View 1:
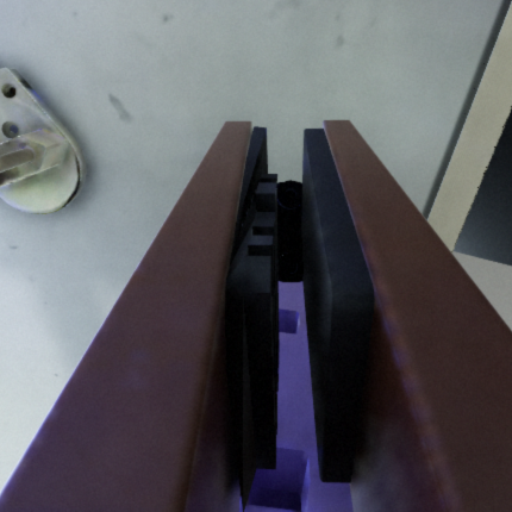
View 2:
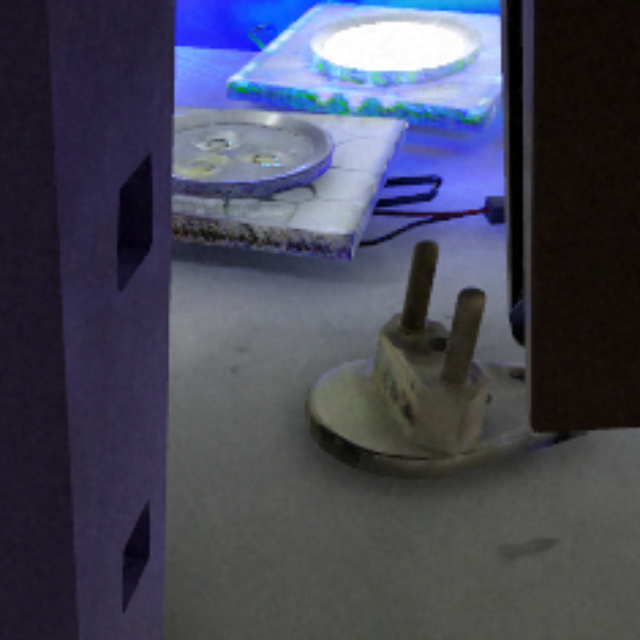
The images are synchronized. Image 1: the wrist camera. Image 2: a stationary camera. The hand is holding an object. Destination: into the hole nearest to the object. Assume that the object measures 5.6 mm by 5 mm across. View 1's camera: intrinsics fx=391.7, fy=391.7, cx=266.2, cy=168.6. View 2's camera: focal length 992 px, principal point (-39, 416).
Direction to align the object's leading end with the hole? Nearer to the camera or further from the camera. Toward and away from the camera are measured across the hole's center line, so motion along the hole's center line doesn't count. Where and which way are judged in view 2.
nearer

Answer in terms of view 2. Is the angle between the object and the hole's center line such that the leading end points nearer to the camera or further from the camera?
nearer

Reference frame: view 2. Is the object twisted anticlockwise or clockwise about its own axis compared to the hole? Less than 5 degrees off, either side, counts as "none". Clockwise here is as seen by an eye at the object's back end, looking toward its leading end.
none

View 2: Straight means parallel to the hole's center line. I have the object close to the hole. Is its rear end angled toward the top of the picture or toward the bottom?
Bottom

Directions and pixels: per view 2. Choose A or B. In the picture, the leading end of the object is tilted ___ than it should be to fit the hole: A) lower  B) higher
B
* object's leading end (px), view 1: (291, 282)
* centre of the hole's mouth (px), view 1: (278, 475)
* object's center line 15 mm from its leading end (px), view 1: (290, 193)
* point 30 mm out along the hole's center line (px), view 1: (302, 329)
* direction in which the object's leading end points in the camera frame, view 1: [0.00, 0.98, -0.21]
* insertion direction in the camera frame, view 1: [-0.12, 0.96, 0.25]
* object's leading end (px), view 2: (526, 305)
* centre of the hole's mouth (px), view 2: (135, 221)
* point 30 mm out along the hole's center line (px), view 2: (476, 255)
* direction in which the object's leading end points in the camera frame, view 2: [-0.90, -0.45, 0.03]
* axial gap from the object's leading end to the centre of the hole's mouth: 0.0348 m
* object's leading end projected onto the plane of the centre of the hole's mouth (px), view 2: (143, 261)
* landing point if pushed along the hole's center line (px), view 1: (266, 445)
